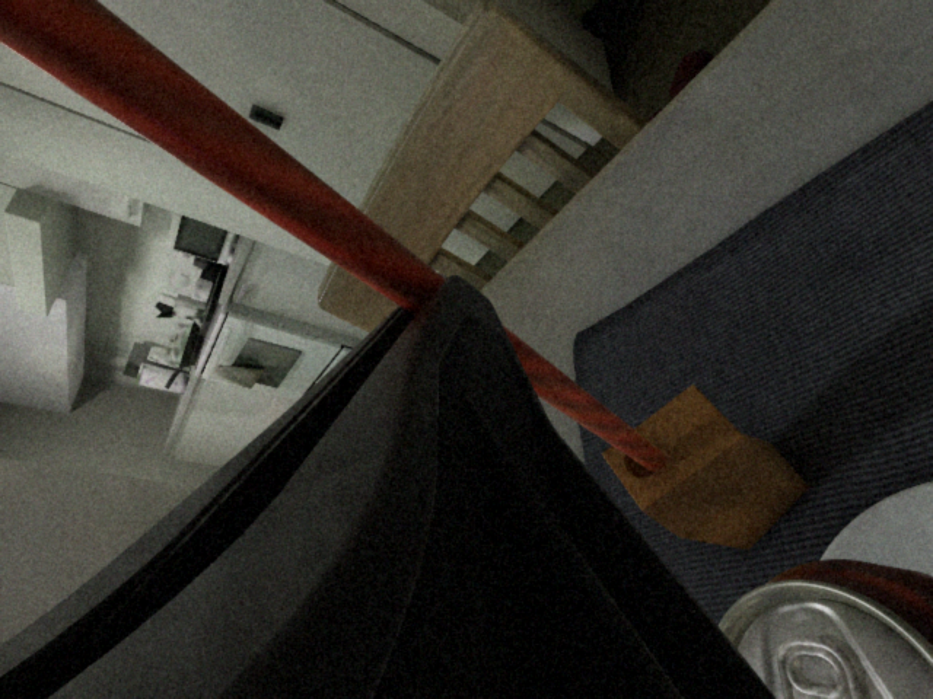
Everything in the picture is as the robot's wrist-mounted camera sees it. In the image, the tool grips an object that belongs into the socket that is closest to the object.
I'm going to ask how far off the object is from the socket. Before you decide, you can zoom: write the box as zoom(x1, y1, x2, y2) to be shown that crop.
zoom(580, 380, 730, 530)
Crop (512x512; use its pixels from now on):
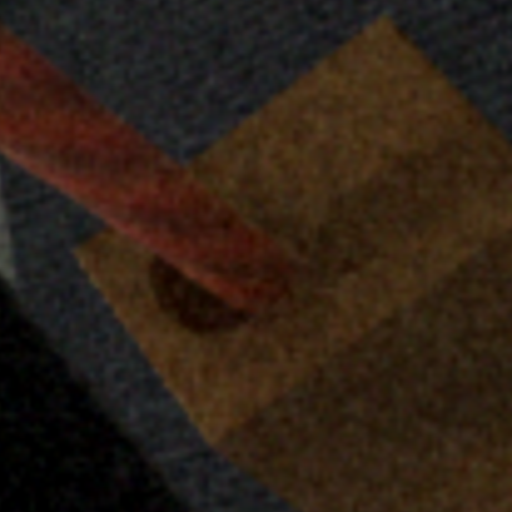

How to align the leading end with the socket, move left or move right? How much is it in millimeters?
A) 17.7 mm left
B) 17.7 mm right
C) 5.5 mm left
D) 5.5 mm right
C

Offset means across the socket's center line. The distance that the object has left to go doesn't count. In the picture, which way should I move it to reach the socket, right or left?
left

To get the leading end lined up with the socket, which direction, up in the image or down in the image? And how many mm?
up, 2.1 mm

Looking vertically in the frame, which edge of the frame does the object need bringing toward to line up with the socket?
The top edge

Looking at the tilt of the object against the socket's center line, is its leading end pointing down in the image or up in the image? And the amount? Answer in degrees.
up, 6°

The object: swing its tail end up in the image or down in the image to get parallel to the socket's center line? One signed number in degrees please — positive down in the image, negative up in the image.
-6

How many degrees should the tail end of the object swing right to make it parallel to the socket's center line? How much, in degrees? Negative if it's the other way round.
-1
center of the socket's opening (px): (211, 273)
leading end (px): (255, 274)
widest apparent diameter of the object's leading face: 77 px
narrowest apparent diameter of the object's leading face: 74 px
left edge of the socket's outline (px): (151, 284)
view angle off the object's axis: 18°
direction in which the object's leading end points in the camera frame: [0.53, 0.35, 0.78]
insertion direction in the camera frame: [0.55, 0.43, 0.72]
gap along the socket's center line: 2.8 mm
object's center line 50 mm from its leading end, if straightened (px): (89, 115)
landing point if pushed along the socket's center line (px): (262, 281)
